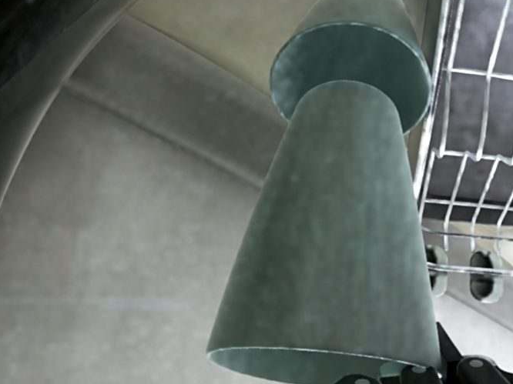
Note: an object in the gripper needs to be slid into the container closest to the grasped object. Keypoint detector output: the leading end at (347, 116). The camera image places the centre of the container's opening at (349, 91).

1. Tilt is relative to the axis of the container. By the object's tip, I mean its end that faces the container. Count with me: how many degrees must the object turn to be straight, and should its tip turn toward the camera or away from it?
4 degrees, away from the camera.
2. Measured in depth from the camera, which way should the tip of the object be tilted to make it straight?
Away from the camera
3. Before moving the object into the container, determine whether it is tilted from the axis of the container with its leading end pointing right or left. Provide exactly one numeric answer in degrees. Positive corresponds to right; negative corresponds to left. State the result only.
-1
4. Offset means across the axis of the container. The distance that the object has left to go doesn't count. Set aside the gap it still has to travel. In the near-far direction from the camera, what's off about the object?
It's too far from the camera.
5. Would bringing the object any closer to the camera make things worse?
No
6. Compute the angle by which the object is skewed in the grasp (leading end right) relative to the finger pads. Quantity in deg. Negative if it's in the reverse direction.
7
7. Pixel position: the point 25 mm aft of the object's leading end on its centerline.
(343, 151)
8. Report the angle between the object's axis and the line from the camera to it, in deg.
45 degrees
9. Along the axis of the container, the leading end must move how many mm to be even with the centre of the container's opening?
15.6 mm
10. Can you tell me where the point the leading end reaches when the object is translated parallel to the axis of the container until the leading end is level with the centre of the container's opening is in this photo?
(349, 98)
